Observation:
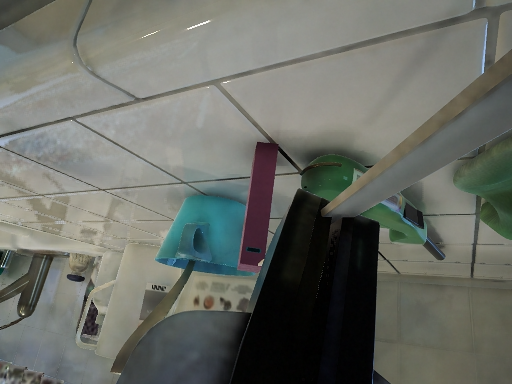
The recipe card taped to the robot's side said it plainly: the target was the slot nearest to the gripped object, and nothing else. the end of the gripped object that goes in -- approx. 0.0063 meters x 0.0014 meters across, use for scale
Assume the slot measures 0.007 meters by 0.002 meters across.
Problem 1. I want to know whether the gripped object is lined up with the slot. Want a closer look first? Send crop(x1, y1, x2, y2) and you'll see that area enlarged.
crop(220, 210, 320, 310)
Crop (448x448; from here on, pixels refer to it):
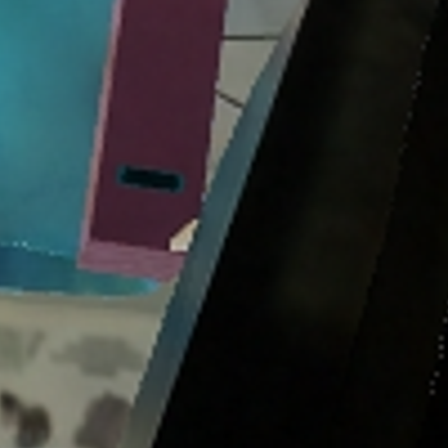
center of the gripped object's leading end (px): (196, 243)
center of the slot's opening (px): (150, 179)
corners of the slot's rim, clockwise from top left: (124, 167), (178, 175), (176, 191), (121, 183)
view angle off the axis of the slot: 10°
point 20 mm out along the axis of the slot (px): (166, 151)
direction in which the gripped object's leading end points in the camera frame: [-0.07, 0.26, 0.96]
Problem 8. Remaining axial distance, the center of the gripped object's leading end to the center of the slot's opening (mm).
Unclear when looking along the axis: about 0 to 21 mm. A look from the side would settle it.
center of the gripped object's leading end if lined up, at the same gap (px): (155, 169)
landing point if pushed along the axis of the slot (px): (189, 251)
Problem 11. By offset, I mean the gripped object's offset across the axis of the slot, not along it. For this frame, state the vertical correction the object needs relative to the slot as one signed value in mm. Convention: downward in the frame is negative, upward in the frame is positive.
+8.8 mm
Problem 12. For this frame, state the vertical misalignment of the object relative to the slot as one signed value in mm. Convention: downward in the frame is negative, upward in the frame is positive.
-8.8 mm
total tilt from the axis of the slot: 4°
